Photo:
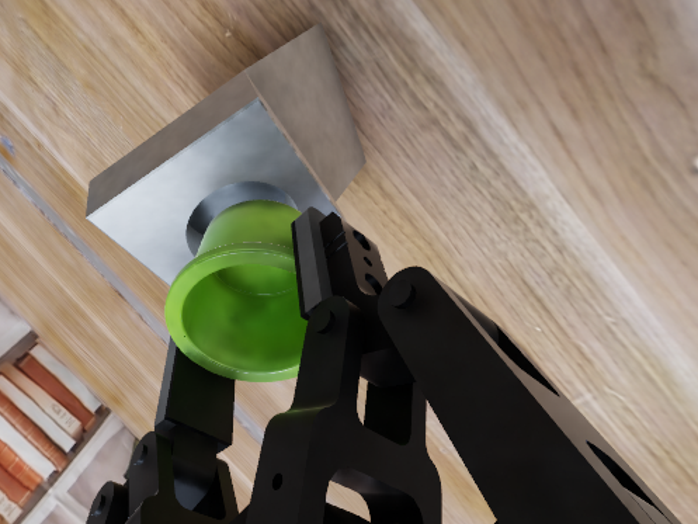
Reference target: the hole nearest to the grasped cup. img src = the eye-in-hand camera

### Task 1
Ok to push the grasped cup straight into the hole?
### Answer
No. Tilt the grasped cup's back end 14 degrees to the right and 8 degrees away from the viewer, pivoting on its leading end. Shift the grasped cup 4 mm to the left and 6 mm away from the viewer. Then slide it straight in.
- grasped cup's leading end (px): (262, 248)
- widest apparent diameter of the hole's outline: 115 px
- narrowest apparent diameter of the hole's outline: 88 px
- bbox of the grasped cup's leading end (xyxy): [203, 198, 321, 293]
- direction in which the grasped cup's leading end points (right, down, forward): [0.05, -0.54, 0.84]
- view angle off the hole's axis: 40 degrees
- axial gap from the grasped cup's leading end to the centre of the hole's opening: 20 mm
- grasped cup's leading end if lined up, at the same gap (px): (254, 265)
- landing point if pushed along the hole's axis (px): (250, 214)
